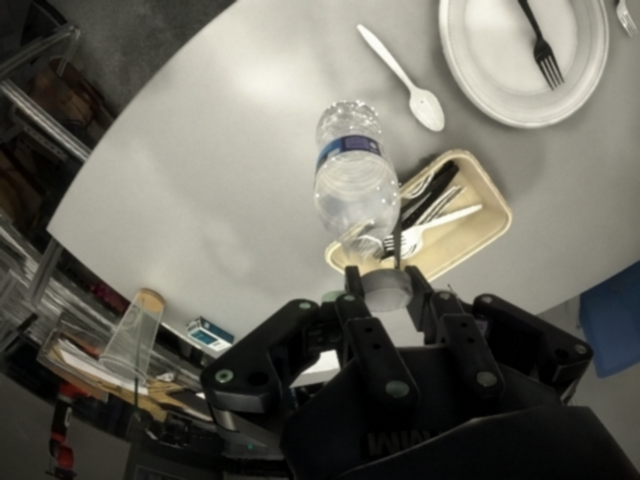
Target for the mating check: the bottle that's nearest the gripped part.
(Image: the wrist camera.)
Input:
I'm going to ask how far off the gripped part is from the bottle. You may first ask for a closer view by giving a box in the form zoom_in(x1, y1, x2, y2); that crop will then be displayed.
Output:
zoom_in(300, 190, 440, 330)
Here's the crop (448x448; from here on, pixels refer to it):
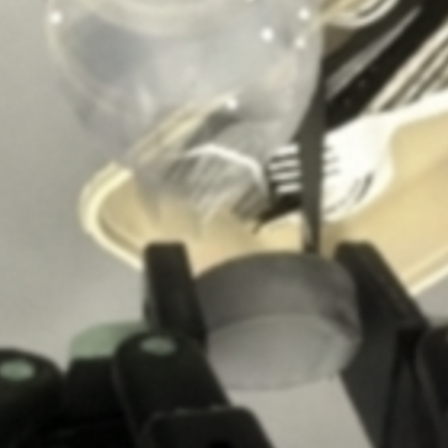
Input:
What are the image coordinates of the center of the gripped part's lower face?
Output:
(266, 293)
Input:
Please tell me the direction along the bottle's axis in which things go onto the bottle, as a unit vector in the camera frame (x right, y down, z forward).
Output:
[0.03, -0.67, 0.74]
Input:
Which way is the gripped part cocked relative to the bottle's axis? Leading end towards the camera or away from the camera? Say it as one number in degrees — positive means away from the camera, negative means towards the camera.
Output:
-11
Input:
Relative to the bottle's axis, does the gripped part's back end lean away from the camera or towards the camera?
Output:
Away
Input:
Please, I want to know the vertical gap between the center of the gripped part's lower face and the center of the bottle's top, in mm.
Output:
20.6 mm
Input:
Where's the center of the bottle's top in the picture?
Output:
(203, 195)
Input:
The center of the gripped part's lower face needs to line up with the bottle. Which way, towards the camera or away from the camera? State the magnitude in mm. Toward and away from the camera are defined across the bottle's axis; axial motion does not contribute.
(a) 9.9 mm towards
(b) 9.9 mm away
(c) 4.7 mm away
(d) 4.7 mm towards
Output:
d
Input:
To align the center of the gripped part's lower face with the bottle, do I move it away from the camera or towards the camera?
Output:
Towards
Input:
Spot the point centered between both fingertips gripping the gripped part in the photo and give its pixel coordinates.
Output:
(256, 291)
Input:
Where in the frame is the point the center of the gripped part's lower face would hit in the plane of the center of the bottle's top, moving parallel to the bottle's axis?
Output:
(253, 207)
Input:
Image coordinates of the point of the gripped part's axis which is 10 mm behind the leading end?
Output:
(272, 347)
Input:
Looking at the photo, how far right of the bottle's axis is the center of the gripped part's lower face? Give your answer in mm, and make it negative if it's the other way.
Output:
8.7
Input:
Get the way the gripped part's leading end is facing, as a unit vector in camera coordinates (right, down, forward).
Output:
[0.01, -0.80, 0.60]
